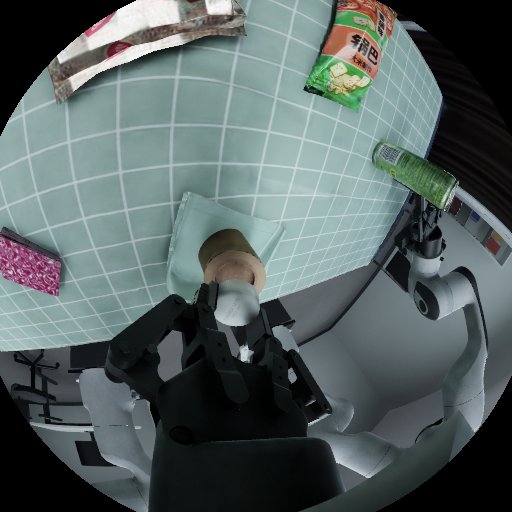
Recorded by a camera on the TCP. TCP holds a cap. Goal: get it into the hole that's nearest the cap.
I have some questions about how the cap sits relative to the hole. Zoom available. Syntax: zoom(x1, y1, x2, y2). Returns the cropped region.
zoom(190, 240, 290, 340)
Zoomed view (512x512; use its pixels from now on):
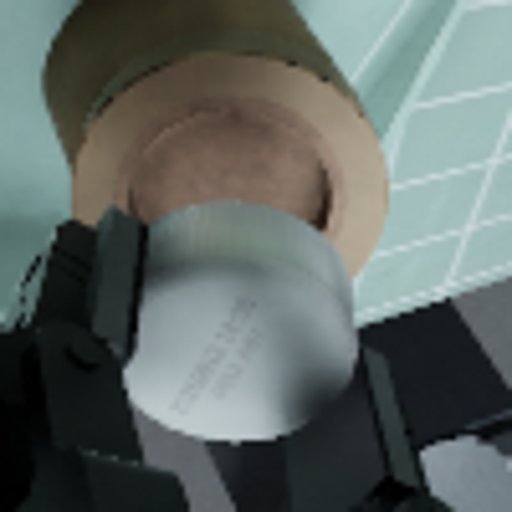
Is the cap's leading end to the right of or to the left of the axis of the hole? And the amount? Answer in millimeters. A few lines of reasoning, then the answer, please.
Leading end at [233, 298], hole at [229, 203]
Gap along the axis ≈ 40.3 mm
Pushed straight in, it lands at [228, 191]
Its miss has a component of 0.5 px left
Scale that way ≈ 4.79 px/mm
Offset = 0.5 / 4.79 = 0.1 mm
Answer: left, 0.1 mm
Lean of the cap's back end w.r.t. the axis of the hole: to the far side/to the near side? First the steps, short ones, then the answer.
If it were straight, the cap would be seen about 34° from end-on
It's seen about 40° from end-on
Its back end leans 40 - 34 = 6° to the far side, so its leading end points to the near side
Answer: far side
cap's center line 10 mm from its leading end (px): [230, 337]
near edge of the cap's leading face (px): [227, 199]
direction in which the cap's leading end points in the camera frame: [-0.03, -0.46, 0.89]
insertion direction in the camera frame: [-0.12, -0.36, 0.92]
